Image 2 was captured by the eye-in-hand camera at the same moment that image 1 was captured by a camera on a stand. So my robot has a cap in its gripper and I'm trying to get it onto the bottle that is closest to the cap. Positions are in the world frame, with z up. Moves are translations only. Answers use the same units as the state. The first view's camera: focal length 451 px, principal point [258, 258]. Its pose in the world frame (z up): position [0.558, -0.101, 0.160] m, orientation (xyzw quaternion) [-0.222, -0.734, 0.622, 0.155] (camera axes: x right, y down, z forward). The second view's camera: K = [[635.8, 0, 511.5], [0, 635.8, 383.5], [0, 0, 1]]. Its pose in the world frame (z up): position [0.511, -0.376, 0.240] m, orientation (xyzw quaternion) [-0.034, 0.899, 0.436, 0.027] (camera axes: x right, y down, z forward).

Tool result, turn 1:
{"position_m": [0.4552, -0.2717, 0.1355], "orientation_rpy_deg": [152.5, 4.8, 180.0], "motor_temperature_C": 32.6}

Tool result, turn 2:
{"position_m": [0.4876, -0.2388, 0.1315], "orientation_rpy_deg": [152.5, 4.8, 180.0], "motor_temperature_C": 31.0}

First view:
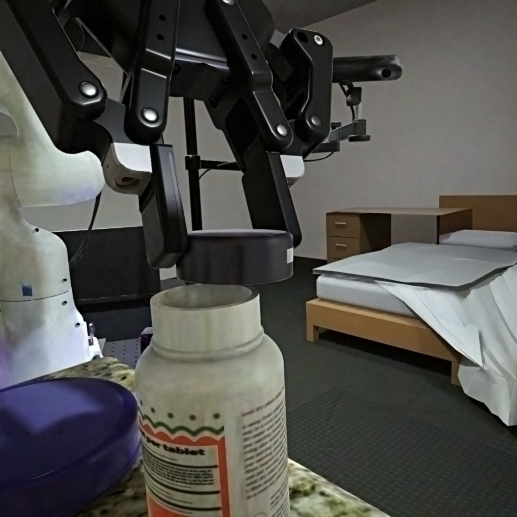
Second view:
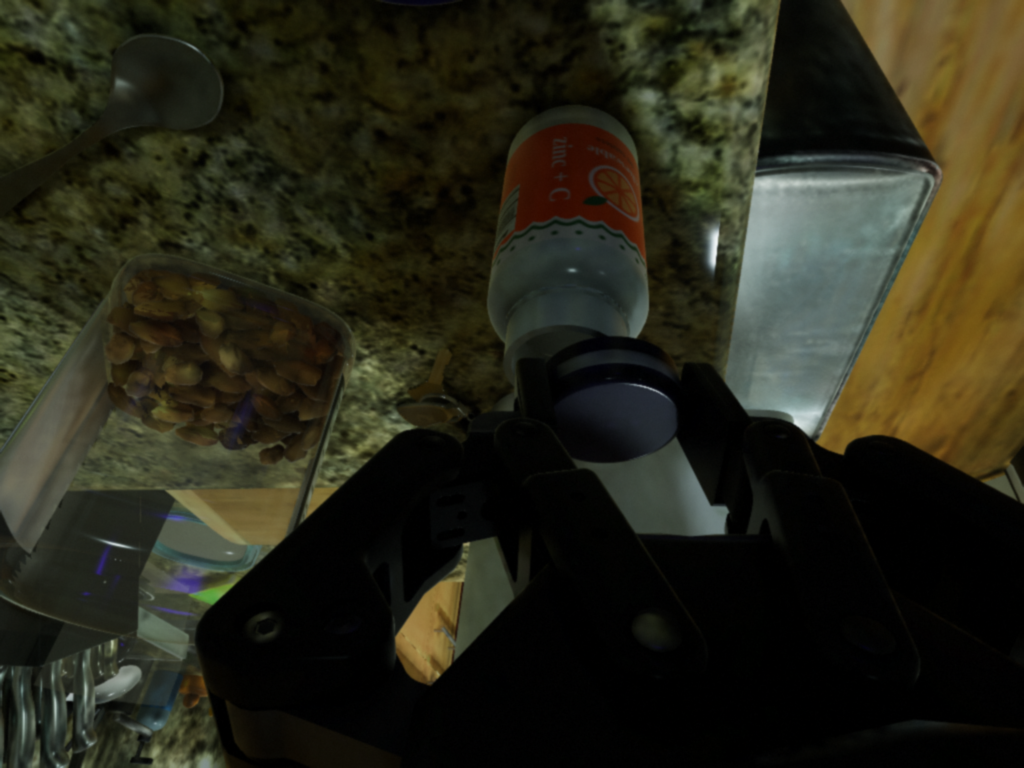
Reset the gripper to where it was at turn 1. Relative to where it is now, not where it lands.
[-0.0324, -0.0329, 0.0040]
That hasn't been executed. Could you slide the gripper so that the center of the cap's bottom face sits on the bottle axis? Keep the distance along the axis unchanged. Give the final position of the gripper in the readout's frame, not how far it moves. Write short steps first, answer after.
Now at [0.4876, -0.2388, 0.1315]
Move by [0.0118, 0.0004, 0.0000]
x: 0.4876 + 0.0118 = 0.4994
y: -0.2388 + 0.0004 = -0.2384
z: 0.1315 + 0.0000 = 0.1315
So: [0.4994, -0.2384, 0.1315]
